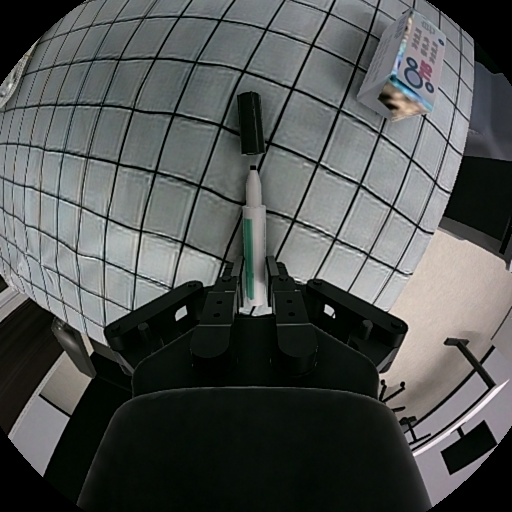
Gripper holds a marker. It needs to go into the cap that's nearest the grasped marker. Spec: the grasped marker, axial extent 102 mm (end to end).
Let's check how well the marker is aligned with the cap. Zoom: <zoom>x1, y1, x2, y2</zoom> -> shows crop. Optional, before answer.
<zoom>200, 110, 300, 210</zoom>
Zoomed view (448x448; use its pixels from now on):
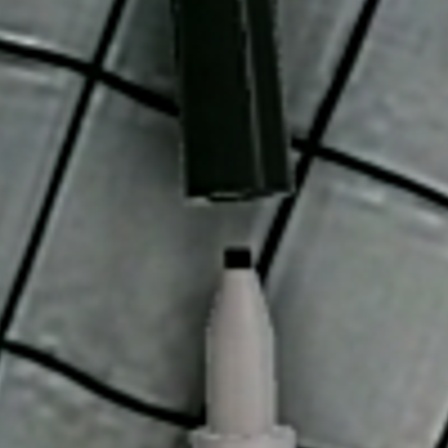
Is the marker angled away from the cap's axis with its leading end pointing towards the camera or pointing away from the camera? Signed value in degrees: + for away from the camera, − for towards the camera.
+1
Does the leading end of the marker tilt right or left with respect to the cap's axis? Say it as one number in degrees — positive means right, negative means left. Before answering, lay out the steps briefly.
Leading end at (238, 248)
20 mm back along its center line: (241, 382)
If it were straight, that would be at (248, 382)
The difference has a component of 7.4 px left
At about 6.77 px/mm, that's 7.4 / 6.77 = 1.1 mm
Its back end leans asin(1.1 / 20) = 3° that way, so its leading end points right
Answer: +3
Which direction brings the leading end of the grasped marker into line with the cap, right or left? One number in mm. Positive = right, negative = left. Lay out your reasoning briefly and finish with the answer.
Leading end at (238, 248), cap at (239, 197)
Gap along the axis ≈ 7.6 mm
Pushed straight in, it lands at (234, 198)
Its miss has a component of 5.2 px left
Scale that way ≈ 6.95 px/mm
Offset = 5.2 / 6.95 = 0.7 mm
Answer: +0.7
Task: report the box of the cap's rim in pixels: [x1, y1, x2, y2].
[204, 193, 274, 201]
